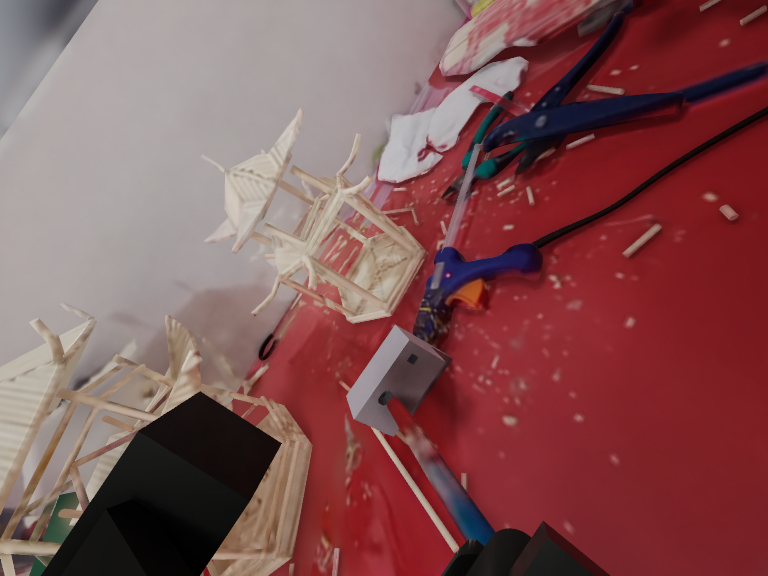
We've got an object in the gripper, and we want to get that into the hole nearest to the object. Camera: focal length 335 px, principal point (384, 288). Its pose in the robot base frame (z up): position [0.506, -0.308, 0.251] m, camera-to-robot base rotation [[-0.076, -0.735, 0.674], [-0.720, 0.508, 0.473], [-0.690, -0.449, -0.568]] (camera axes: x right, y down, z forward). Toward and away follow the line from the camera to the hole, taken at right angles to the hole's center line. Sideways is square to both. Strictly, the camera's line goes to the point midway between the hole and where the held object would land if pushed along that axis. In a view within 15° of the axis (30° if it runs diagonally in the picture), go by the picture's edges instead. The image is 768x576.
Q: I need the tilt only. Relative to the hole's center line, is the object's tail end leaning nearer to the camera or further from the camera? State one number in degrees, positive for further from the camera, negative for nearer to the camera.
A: 4.6

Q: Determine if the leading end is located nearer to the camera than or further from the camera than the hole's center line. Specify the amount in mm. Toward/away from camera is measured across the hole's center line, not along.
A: further, 3.9 mm

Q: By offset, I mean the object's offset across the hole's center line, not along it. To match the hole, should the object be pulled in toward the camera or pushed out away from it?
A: Pulled in

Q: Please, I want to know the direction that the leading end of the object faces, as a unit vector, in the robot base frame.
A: [0.83, 0.55, -0.12]

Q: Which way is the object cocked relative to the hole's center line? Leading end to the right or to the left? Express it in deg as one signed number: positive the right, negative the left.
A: -4.1

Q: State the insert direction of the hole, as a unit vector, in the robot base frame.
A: [0.82, 0.52, -0.22]

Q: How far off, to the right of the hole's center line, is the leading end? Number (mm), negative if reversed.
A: 2.8

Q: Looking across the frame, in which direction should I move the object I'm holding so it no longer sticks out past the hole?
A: To the left.

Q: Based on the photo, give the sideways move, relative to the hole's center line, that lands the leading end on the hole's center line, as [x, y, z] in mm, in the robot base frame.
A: [0.6, 1.0, 4.7]

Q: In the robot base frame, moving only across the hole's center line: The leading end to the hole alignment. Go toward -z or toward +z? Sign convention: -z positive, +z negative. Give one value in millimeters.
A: -4.7

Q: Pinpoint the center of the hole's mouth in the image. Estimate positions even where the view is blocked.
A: (385, 398)

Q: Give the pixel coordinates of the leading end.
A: (392, 403)

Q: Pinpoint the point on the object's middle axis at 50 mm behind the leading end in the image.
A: (427, 452)

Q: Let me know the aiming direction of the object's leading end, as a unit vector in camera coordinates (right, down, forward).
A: [-0.37, -0.27, 0.89]

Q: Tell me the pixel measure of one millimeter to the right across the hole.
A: 1.4

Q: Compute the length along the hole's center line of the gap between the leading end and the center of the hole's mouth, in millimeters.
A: 4.2 mm

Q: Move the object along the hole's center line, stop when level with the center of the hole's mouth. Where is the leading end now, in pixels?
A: (391, 400)

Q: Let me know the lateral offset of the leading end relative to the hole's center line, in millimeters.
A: 4.8 mm
